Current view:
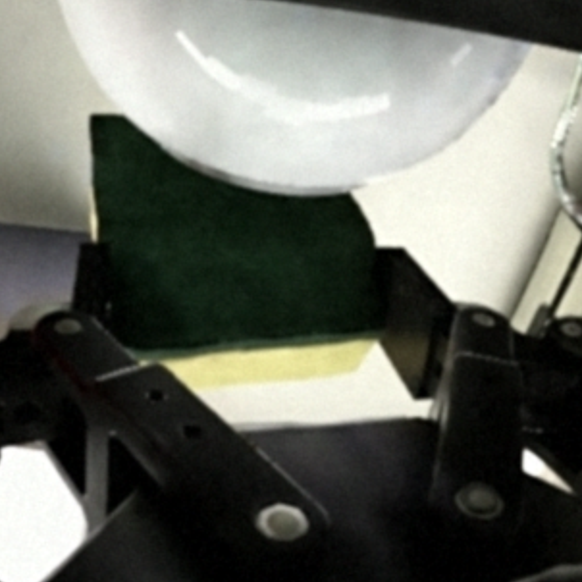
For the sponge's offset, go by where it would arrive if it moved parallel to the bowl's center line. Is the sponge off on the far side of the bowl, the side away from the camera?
No

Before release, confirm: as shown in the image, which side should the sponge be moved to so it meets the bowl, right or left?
Right

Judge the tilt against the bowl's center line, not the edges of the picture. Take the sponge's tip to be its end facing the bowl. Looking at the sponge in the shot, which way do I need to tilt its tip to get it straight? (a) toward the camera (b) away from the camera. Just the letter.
b

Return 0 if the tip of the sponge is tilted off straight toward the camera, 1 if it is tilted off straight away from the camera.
0

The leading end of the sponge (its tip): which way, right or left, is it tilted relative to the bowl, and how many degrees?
Right, 3°
